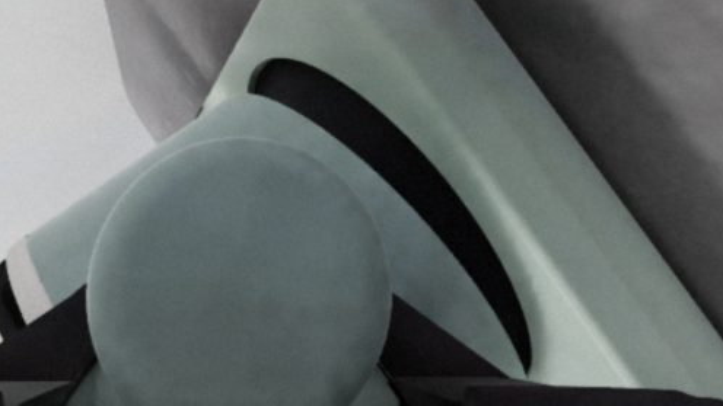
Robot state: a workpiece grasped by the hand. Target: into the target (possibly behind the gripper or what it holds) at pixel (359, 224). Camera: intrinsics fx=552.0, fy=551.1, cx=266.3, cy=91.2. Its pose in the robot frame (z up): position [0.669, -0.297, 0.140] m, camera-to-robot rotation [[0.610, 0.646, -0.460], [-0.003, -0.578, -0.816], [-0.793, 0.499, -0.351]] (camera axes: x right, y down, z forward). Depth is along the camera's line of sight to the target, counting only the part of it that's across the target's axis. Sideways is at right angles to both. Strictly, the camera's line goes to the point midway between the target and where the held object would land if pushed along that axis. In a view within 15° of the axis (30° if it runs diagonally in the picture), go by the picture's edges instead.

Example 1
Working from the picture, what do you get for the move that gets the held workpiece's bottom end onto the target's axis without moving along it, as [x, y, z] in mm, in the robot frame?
[-8.3, -8.5, 0.0]
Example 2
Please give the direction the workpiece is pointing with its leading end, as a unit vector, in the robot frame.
[-0.06, 0.03, -1.00]
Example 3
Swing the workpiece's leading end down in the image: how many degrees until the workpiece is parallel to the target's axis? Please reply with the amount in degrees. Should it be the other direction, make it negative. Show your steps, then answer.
Leading end at (346, 255)
50 mm back along its center line: (248, 348)
If it were straight, that would be at (242, 339)
The difference has a component of 10.2 px down in the image
At about 2.96 px/mm, that's 10.2 / 2.96 = 3.4 mm
Its tail end leans asin(3.4 / 50) = 4° that way, so its leading end points up in the image
So: 4
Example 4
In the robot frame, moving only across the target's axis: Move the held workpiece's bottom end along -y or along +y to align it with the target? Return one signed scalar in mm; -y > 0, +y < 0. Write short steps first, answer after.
Move down in the image ≈ -6.5 mm, along [0.98, -0.19, 0.00]
Move farther from the camera ≈ 10.0 mm, along [-0.19, -0.98, 0.00]
y: -6.5 × -0.19 + 10.0 × -0.98 = -8.6 mm
So: 8.6
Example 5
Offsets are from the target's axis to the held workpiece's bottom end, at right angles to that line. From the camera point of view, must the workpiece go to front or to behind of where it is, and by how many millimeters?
To behind, 10.0 mm
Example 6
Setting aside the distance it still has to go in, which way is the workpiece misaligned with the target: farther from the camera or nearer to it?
Nearer
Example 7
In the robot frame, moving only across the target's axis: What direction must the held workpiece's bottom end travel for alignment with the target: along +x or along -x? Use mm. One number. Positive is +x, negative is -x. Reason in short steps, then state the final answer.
Move down in the image ≈ -6.5 mm, along [0.98, -0.19, 0.00]
Move farther from the camera ≈ 10.0 mm, along [-0.19, -0.98, 0.00]
x: -6.5 × 0.98 + 10.0 × -0.19 = -8.3 mm
So: -8.3
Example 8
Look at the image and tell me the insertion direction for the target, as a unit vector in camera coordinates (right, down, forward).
[0.79, -0.50, 0.35]
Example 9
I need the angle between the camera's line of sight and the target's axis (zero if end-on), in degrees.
70°
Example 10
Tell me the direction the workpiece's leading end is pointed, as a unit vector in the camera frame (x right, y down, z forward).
[0.75, -0.56, 0.36]
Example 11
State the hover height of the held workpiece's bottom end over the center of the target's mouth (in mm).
16.0 mm
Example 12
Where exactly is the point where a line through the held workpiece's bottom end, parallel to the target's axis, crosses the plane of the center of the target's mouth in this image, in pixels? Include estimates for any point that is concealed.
(376, 231)
